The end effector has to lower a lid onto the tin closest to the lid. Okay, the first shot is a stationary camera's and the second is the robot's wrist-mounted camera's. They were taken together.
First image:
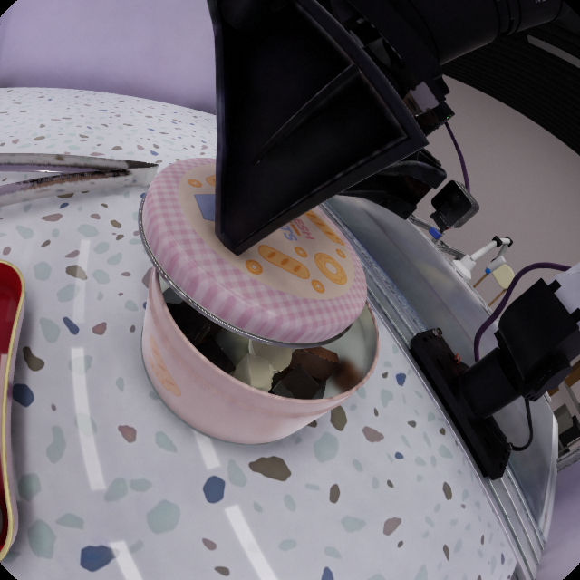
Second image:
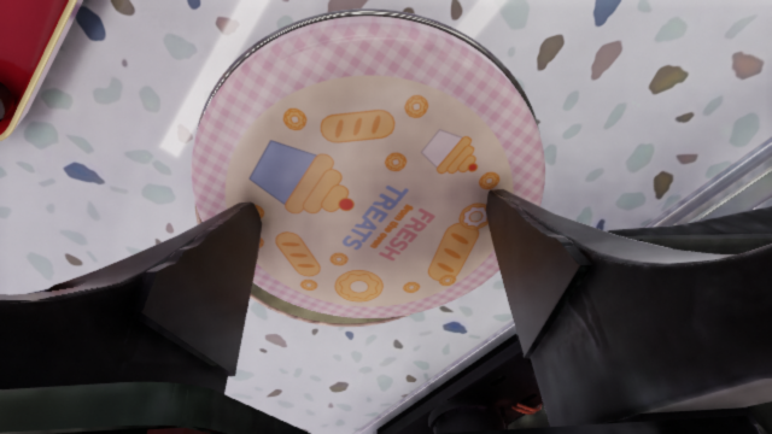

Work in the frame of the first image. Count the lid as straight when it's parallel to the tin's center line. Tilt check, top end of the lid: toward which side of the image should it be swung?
Left

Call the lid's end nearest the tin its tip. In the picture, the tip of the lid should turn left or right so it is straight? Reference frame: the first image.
right

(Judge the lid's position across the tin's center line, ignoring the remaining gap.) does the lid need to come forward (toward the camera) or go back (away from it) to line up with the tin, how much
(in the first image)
forward, 16.4 mm

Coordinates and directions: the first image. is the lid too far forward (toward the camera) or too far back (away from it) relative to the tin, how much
too far back, 16.4 mm

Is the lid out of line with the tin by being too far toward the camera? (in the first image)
No

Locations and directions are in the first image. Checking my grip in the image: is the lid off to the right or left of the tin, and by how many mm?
Left, 22.7 mm

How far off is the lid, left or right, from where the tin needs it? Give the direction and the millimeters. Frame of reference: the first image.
22.7 mm left
